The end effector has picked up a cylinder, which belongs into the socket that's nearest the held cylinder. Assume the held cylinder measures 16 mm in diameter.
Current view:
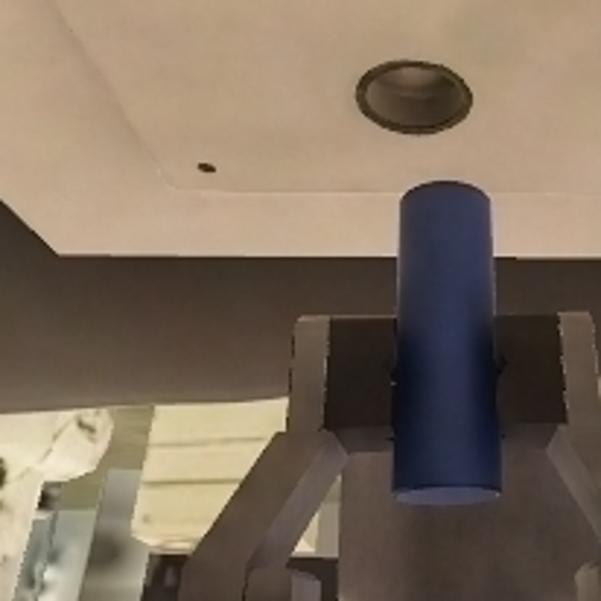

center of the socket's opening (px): (414, 100)
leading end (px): (445, 203)
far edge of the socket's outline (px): (414, 129)
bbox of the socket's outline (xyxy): [366, 68, 462, 129]
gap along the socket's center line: 21 mm
